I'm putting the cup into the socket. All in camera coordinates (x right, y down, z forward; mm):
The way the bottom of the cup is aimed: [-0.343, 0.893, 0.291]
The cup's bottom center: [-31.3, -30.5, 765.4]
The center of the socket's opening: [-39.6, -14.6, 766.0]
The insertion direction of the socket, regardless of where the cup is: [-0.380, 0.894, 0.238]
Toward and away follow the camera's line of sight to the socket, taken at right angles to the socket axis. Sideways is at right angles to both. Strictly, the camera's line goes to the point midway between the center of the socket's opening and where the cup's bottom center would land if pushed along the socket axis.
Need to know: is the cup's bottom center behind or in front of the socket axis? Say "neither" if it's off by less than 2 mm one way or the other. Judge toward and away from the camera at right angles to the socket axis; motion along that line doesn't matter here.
Behind

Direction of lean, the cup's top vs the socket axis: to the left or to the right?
Left

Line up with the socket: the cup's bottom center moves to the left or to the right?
Left
